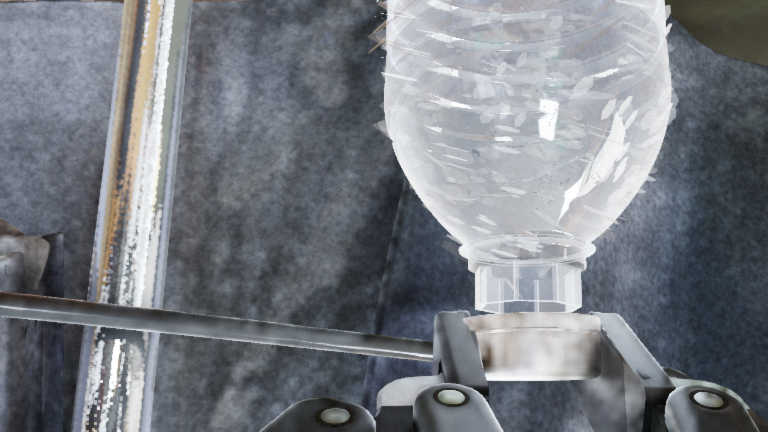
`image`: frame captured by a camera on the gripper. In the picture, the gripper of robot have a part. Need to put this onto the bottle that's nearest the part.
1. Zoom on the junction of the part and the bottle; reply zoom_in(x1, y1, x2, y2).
zoom_in(400, 192, 640, 432)
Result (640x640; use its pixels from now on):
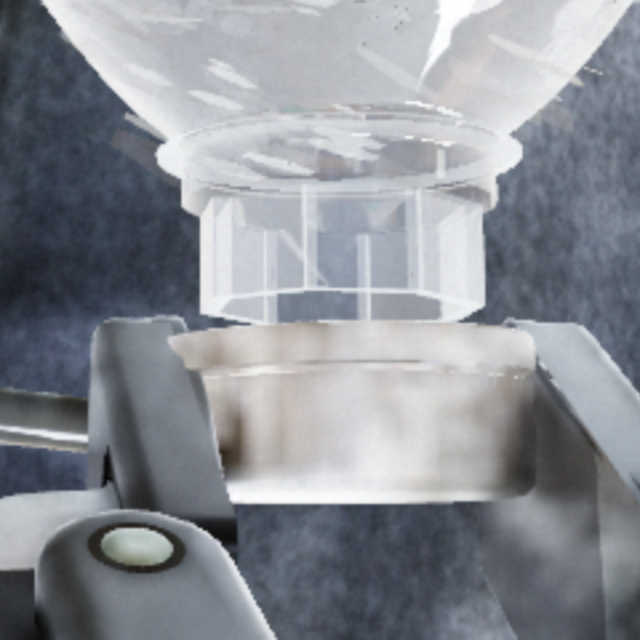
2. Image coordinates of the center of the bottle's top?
[339, 309]
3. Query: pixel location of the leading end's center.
[343, 341]
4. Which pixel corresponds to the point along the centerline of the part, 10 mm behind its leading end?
[349, 472]
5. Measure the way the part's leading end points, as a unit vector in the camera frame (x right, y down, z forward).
[0.00, -0.97, 0.24]
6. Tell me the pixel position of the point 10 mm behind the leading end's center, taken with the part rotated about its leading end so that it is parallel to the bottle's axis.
[346, 472]
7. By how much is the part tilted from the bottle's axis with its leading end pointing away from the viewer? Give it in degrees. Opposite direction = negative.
-2
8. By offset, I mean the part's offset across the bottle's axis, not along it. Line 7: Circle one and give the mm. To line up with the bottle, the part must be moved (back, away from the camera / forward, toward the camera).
Back, away from the camera, 7.0 mm
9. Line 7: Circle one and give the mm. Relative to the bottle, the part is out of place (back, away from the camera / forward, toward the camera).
Forward, toward the camera, 7.0 mm
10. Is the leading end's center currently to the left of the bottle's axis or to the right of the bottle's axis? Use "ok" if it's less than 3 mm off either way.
ok
